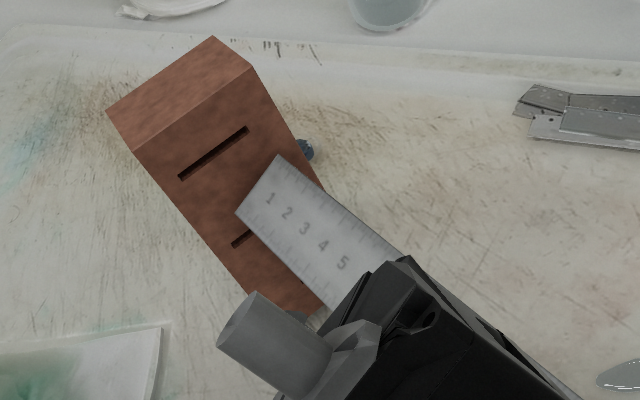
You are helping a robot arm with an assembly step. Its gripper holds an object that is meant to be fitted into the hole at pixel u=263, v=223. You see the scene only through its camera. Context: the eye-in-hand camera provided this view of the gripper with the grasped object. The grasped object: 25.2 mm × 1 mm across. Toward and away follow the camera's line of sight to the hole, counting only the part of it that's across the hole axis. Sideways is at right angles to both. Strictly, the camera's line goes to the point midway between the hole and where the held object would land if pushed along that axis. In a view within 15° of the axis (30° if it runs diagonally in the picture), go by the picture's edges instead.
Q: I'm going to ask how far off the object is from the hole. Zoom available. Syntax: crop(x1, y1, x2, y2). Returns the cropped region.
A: crop(120, 50, 400, 330)
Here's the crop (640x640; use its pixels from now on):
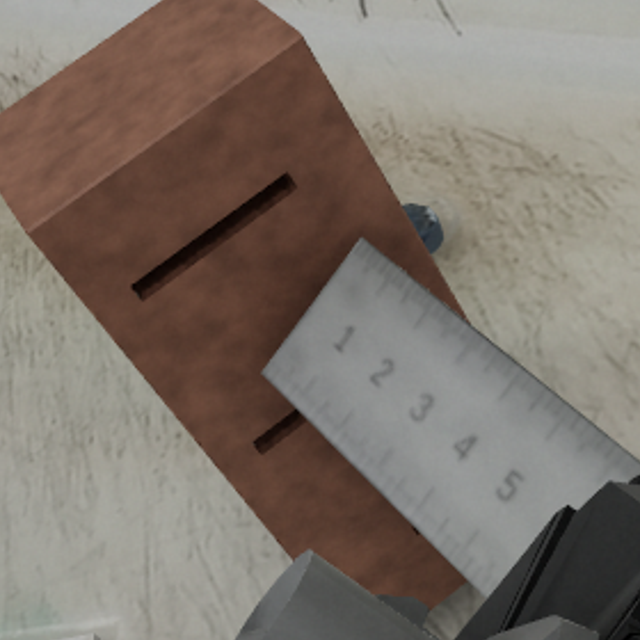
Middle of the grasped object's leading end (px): (312, 306)
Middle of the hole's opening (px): (327, 395)
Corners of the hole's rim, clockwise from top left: (251, 442), (392, 336), (401, 349), (261, 455)
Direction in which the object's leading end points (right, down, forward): [-0.57, -0.47, 0.67]
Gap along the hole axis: 3 mm
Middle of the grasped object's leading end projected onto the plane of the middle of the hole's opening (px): (304, 297)
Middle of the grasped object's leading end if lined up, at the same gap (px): (335, 405)
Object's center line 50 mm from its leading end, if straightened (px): (473, 481)
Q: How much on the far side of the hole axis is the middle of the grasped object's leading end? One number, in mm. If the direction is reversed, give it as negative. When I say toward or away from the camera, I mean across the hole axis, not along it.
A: -17
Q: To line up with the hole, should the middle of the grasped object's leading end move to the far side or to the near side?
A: Far side
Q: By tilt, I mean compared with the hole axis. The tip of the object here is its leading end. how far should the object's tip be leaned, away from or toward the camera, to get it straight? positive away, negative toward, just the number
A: +7°
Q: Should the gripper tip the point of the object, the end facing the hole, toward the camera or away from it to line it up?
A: Away from it
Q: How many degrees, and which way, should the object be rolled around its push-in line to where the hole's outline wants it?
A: 19° clockwise.
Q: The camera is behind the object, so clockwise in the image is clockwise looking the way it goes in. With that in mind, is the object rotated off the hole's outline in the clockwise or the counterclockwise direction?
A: It's rotated off in the counterclockwise direction.
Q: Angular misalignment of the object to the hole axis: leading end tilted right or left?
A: Left
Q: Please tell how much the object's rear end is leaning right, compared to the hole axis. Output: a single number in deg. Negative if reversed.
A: 4
